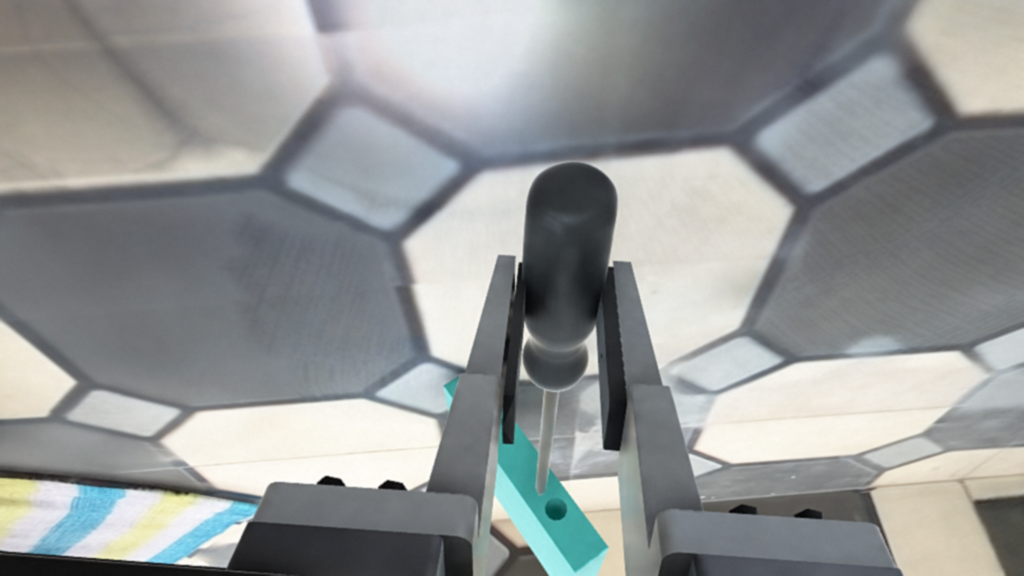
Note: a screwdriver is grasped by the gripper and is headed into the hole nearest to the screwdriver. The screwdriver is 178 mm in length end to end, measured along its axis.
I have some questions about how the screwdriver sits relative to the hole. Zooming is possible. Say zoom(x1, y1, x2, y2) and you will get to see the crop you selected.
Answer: zoom(490, 420, 590, 520)
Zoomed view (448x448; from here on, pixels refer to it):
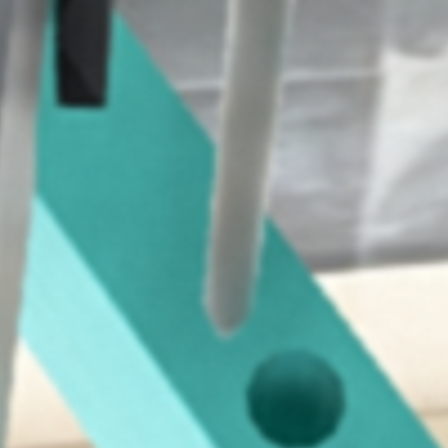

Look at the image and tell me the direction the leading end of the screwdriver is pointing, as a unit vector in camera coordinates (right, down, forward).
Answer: [0.00, 0.57, 0.82]

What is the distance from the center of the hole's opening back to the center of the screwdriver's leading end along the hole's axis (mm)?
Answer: 10.7 mm

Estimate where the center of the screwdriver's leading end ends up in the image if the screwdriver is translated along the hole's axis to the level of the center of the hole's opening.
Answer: (222, 369)

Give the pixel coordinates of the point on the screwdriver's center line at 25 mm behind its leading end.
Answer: (236, 234)

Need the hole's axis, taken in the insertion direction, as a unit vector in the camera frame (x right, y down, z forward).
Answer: [0.01, 0.57, 0.82]

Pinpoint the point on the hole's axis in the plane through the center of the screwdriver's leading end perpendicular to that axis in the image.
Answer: (301, 363)

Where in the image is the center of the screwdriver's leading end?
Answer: (225, 332)

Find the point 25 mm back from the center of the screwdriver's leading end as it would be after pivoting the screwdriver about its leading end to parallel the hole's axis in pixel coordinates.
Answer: (233, 235)

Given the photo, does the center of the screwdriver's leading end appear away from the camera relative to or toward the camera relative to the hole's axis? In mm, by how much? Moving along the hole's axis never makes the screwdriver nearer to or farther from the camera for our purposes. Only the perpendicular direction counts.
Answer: away, 1.8 mm

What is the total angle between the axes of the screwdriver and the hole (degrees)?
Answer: 1°
